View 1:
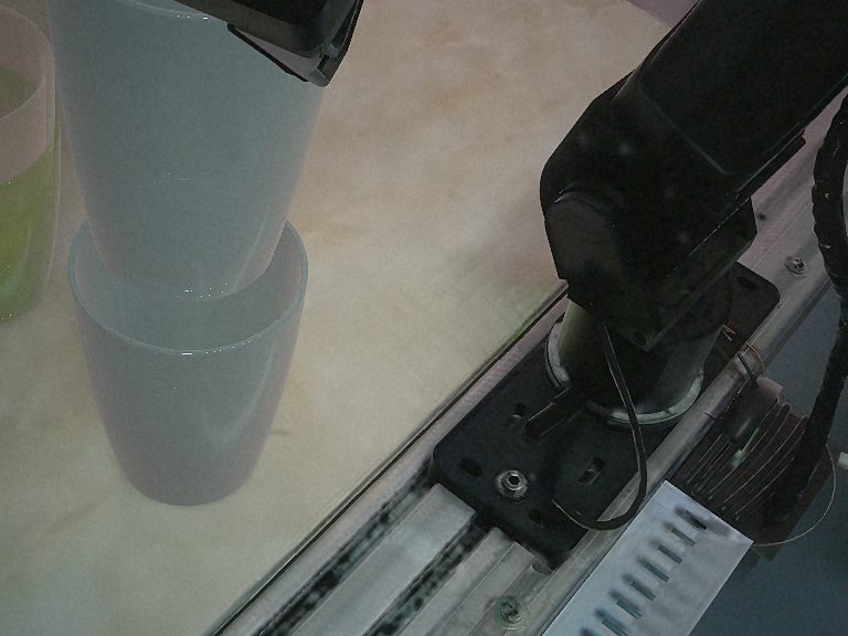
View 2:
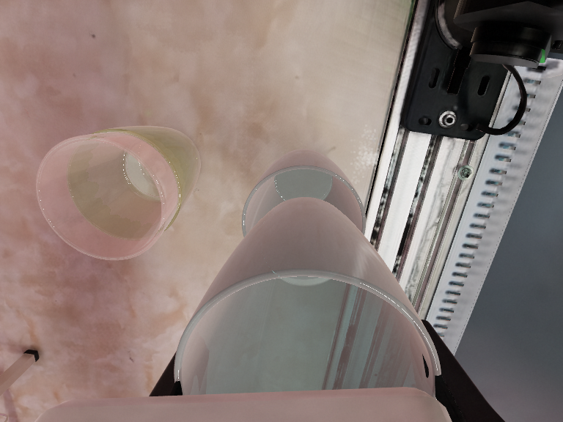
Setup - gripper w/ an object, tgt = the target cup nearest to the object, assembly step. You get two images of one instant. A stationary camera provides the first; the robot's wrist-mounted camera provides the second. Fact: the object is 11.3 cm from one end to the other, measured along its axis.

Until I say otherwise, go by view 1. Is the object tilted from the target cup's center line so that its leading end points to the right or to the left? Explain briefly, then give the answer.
Leading end at (186, 238)
50 mm back along its center line: (191, 118)
If it were straight, that would be at (186, 123)
The difference has a component of 4.9 px to the right
At about 3.44 px/mm, that's 4.9 / 3.44 = 1.4 mm
Its tail end leans asin(1.4 / 50) = 2° that way, so its leading end points to the left
Answer: Left

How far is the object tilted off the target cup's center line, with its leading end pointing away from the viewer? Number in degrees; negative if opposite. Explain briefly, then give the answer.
If it were straight, the object would be seen about 43° from end-on
It's seen about 45° from end-on
Its tail end leans 45 - 43 = 2° away from the viewer, so its leading end points toward the viewer
Answer: -2

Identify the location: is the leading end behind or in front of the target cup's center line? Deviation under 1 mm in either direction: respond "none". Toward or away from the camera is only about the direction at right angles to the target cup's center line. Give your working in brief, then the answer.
View 1: leading end at (186, 238), target cup at (190, 261)
View 2: leading end at (304, 242), target cup at (303, 226)
Let g be the gap along the axis, d the offset away from view 1's camera, and s the offset to the right in view 1
s ≈ -1.4 mm
In view 1 it looks 7.2 mm out along the axis: 0.67 g + 0.74 d = 7.2
In view 2 it looks 9.6 mm out along the axis: 0.4 g - 0.74 d - 0.54 s = 9.6
Solving: g = 15.0 mm, d = -3.8 mm
Answer: In front

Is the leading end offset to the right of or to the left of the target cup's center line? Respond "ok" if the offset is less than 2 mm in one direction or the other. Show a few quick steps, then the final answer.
Leading end at (186, 238), target cup at (190, 261)
Gap along the axis ≈ 15.0 mm
Pushed straight in, it lands at (185, 269)
Its miss has a component of 4.3 px to the left
Scale that way ≈ 3.02 px/mm
Offset = 4.3 / 3.02 = 1.4 mm
Answer: ok

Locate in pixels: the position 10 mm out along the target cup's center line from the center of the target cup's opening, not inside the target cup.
(190, 241)

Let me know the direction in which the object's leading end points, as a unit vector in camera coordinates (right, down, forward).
[-0.17, 0.67, 0.73]

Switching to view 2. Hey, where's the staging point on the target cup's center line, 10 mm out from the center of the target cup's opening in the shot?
(303, 232)

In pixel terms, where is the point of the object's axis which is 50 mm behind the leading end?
(304, 284)

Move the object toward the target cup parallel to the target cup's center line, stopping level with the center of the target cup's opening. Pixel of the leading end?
(304, 232)
